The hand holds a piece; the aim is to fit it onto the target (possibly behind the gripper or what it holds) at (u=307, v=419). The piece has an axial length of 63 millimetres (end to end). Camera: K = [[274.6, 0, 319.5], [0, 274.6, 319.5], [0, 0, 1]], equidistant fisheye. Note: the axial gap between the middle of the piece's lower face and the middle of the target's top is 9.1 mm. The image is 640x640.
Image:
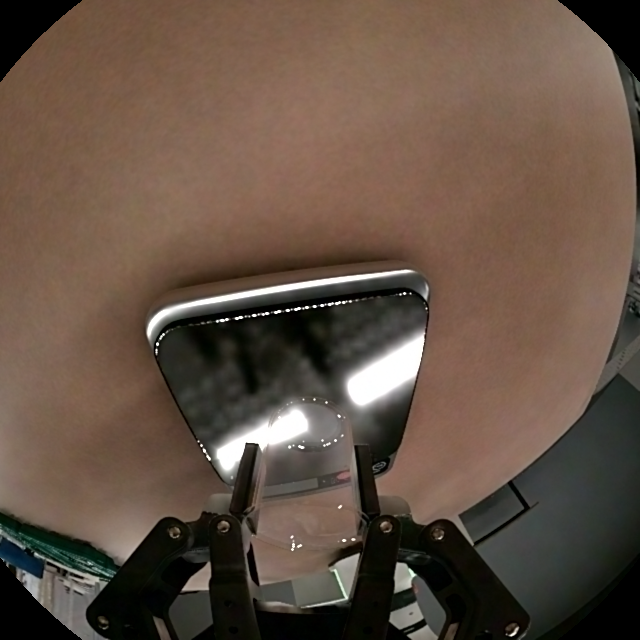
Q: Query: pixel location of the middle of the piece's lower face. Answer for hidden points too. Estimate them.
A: (310, 423)
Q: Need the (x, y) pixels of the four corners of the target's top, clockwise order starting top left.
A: (142, 329), (434, 286), (398, 456), (227, 490)
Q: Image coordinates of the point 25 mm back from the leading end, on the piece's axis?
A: (308, 460)
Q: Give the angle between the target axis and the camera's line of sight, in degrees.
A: 50.1 degrees
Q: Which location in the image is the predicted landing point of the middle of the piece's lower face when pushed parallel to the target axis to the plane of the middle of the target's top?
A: (307, 411)
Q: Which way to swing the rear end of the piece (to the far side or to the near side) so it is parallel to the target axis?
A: Far side
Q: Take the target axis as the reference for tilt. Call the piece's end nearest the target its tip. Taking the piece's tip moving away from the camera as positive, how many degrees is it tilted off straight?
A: 7.1°
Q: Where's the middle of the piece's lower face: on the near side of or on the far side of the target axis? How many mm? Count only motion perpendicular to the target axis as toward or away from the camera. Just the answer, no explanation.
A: Near side, 7.1 mm
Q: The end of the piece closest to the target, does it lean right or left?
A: It leans right.
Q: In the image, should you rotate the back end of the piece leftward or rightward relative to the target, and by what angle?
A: Rightward, 12.2°
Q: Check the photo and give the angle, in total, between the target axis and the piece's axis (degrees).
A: 14.1 degrees
